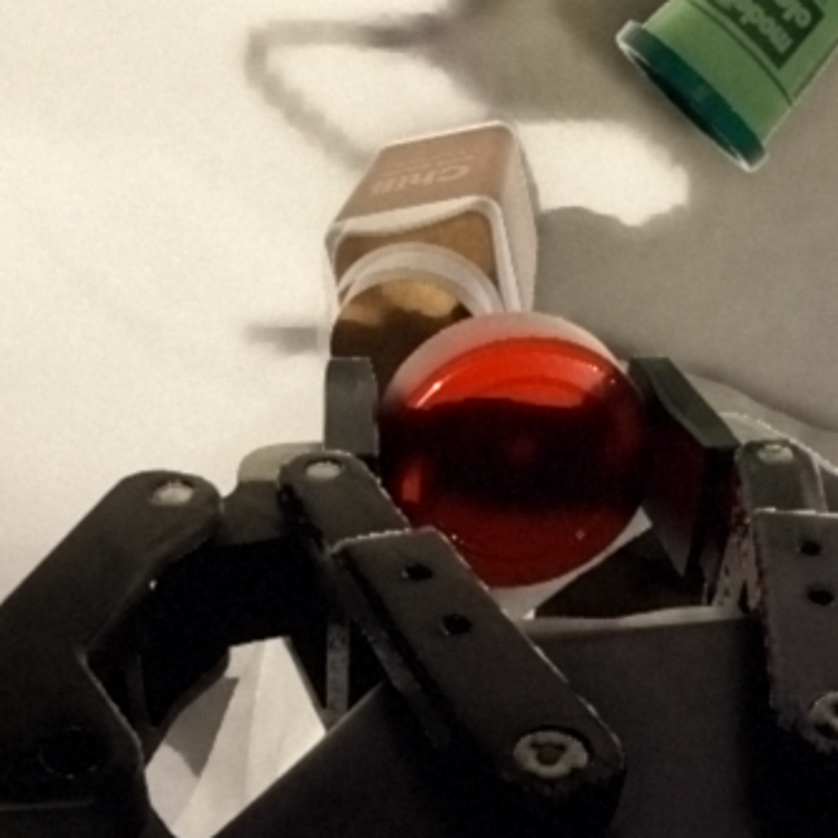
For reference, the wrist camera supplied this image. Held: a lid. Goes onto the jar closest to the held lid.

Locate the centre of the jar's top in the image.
[407, 353]
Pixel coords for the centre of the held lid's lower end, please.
[505, 435]
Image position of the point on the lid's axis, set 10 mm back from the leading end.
[516, 459]
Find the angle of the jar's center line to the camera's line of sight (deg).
28
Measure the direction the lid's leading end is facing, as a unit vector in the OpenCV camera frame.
[0.00, -0.21, 0.98]
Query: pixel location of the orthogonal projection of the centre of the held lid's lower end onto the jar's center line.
[374, 446]
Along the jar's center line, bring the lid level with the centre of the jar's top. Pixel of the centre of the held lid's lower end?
[517, 341]
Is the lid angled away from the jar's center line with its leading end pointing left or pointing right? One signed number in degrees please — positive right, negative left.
-12
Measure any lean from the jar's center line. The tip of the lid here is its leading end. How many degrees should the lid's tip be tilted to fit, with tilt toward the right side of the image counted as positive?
12°
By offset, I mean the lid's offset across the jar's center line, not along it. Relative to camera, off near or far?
Near
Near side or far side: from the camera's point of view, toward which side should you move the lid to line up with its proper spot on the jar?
Far side
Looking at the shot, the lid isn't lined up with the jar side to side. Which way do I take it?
Left
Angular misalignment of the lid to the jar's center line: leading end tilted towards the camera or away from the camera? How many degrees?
11° away
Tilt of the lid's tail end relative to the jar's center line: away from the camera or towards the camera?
Towards
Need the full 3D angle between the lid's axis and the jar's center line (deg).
16
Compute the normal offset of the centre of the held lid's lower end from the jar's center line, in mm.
22.9
